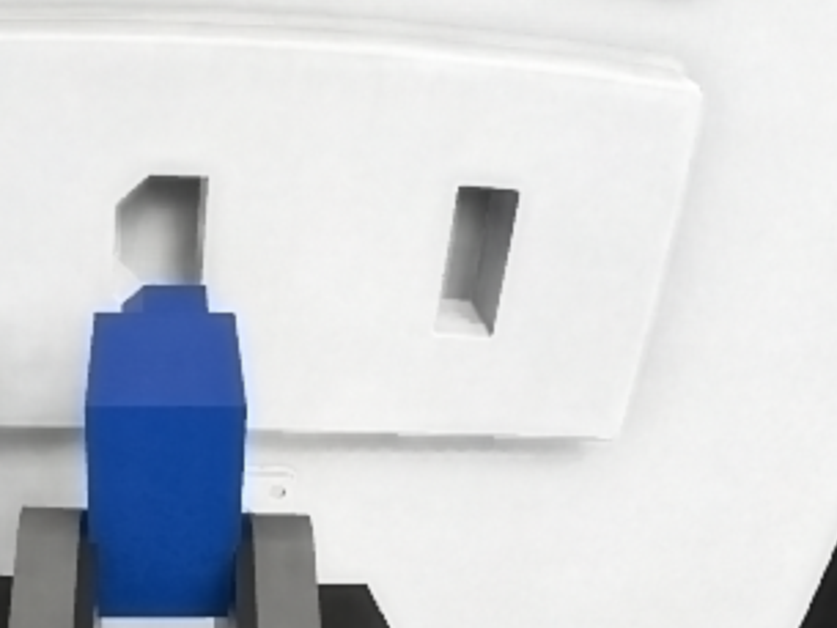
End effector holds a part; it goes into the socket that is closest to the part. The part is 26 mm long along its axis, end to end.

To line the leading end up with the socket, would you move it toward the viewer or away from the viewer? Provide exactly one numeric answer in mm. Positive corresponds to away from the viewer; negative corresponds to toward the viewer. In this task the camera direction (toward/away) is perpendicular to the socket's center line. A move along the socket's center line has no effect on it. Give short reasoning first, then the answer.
Leading end at [163, 360], socket at [158, 252]
Gap along the axis ≈ 22.8 mm
Pushed straight in, it lands at [158, 265]
Its miss has a component of 12.7 px away from the viewer
Scale that way ≈ 7.93 px/mm
Offset = 12.7 / 7.93 = 1.6 mm
So: -1.6
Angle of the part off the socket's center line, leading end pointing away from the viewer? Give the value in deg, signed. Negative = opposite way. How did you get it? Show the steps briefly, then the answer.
Leading end at [163, 360]
20 mm back along its center line: [164, 474]
If it were straight, that would be at [168, 476]
The difference has a component of 1.6 px toward the viewer
At about 9.84 px/mm, that's 1.6 / 9.84 = 0.2 mm
Its rear end leans asin(0.2 / 20) = 1° that way, so its leading end points away from the viewer
So: 1
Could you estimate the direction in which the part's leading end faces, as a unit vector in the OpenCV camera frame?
[-0.06, -0.60, 0.80]
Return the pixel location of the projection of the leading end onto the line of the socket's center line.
[163, 346]
